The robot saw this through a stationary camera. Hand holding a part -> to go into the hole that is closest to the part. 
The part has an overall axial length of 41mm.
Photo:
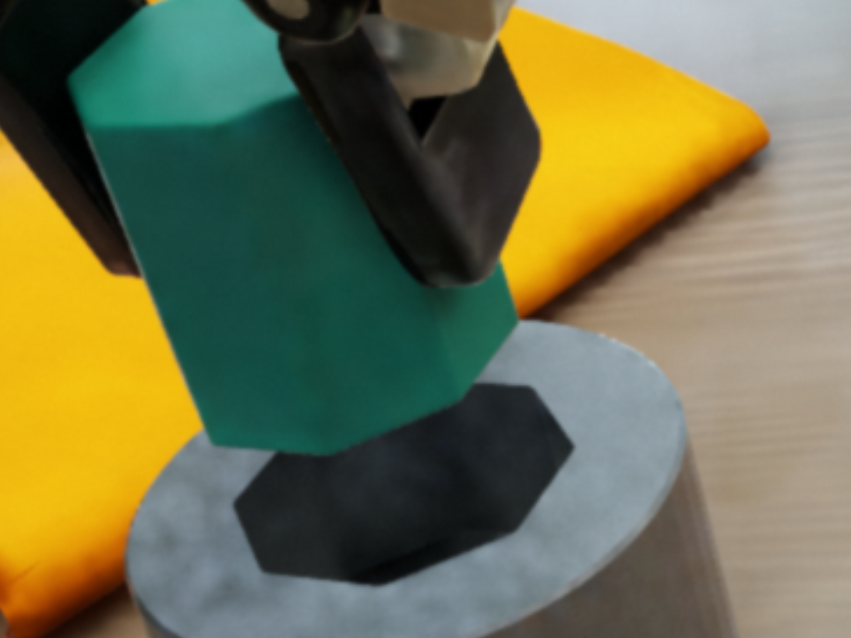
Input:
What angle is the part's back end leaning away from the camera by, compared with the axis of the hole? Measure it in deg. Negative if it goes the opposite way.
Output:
-1
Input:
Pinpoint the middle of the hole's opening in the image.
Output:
(401, 475)
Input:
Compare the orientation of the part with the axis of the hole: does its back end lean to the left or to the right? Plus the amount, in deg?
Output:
1 degree left
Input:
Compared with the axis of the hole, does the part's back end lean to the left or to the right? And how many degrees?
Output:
1 degree left
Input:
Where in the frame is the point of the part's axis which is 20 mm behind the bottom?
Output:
(299, 205)
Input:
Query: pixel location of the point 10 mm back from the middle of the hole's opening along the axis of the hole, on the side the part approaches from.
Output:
(378, 404)
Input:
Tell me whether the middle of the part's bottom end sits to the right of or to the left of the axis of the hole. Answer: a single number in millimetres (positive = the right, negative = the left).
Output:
-1
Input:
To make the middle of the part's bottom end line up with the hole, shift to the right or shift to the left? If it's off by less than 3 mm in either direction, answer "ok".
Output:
ok
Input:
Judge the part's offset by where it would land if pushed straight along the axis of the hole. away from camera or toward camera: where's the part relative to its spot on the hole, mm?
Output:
away from camera, 6 mm
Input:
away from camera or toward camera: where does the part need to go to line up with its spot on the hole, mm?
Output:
toward camera, 6 mm
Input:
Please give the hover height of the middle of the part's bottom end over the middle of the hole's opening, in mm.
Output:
14
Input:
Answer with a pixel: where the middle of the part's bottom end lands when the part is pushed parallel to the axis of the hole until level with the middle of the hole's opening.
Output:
(383, 453)
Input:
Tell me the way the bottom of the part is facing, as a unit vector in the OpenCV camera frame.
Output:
[0.23, 0.82, 0.52]
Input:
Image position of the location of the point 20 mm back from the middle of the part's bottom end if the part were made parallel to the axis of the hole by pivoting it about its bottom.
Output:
(301, 203)
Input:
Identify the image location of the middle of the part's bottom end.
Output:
(351, 355)
